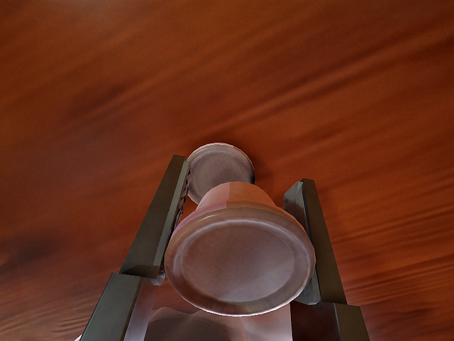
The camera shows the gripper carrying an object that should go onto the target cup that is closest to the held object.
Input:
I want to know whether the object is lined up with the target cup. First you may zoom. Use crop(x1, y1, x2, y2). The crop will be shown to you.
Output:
crop(120, 100, 330, 310)
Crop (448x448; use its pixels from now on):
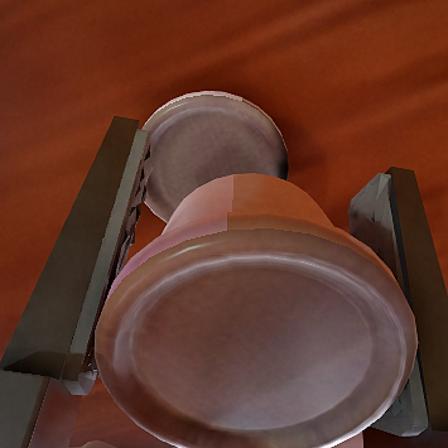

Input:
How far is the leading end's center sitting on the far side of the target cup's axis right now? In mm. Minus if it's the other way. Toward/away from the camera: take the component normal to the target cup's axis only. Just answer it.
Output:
-1.4

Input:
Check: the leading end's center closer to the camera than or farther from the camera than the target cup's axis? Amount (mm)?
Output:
closer, 1.4 mm

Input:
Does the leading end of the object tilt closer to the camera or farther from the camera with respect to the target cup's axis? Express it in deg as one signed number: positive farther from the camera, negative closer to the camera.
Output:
0

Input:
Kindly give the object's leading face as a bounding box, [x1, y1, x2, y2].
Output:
[166, 170, 328, 303]

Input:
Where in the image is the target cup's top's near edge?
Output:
(212, 95)

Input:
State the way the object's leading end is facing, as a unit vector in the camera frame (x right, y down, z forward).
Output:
[0.01, -0.40, 0.92]

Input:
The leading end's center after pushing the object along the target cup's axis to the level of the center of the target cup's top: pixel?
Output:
(244, 169)
